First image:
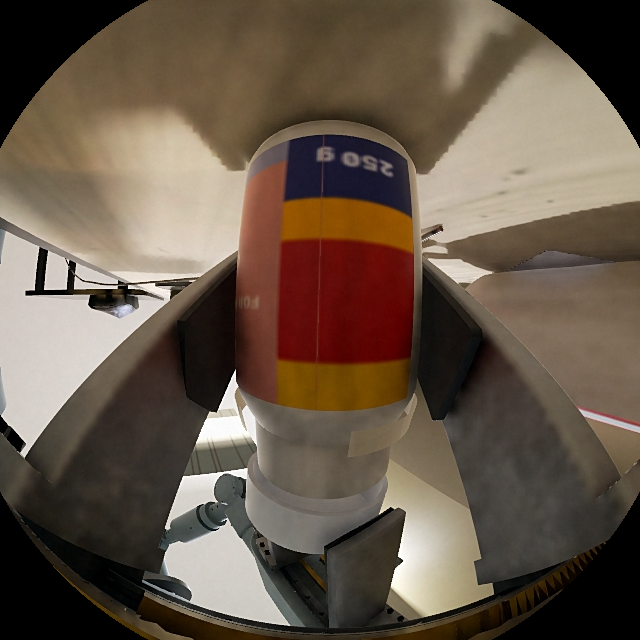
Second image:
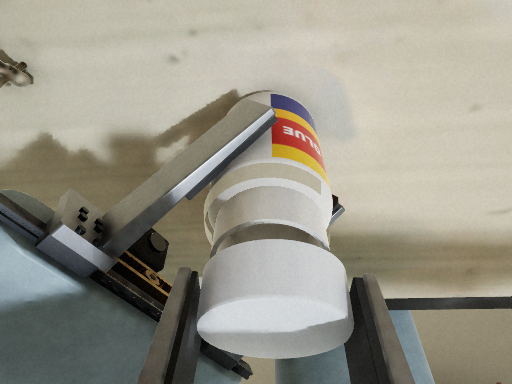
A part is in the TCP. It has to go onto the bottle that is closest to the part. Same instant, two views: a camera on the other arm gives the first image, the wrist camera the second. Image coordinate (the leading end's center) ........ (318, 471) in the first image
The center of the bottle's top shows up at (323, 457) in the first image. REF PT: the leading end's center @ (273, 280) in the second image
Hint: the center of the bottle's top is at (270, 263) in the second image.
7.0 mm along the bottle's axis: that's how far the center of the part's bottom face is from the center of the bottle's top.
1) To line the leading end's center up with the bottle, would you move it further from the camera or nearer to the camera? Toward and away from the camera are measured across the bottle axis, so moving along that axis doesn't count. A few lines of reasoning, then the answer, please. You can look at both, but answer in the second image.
The second image: leading end at (273, 280), bottle at (270, 263)
The first image: leading end at (318, 471), bottle at (323, 457)
Let g be the gap along the axis, d the offset away from the second image's camera, and s the offset to the right in the second image
s ≈ 1.4 mm
In the second image it looks 6.0 mm out along the axis: 0.77 g + 0.64 d = 6.0
In the first image it looks -1.6 mm across the axis (right is positive): -0.84 d - 0.55 s = -1.6
Solving: g = 7.0 mm, d = 1.0 mm
Final answer: Nearer

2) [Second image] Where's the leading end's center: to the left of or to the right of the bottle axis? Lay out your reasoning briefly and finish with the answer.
Leading end at (273, 280), bottle at (270, 263)
Gap along the axis ≈ 7.0 mm
Pushed straight on, it lands at (273, 265)
Its miss has a component of 3.7 px to the right
Scale that way ≈ 2.59 px/mm
Offset = 3.7 / 2.59 = 1.4 mm
Final answer: Right

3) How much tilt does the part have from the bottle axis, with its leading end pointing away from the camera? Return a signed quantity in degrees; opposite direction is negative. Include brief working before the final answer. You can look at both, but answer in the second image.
If it were straight, the part would be seen about 53° from end-on
It's seen about 61° from end-on
Its back end leans 61 - 53 = 8° further from the camera, so its leading end points nearer to the camera
Final answer: -8
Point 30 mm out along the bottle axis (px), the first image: (320, 513)
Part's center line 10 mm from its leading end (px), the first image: (314, 491)
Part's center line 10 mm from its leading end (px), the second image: (274, 305)
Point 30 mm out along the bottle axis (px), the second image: (270, 337)
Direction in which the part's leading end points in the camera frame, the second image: [0.03, -0.73, 0.68]
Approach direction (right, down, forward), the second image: [0.03, -0.63, 0.78]
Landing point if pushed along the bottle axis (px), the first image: (319, 456)
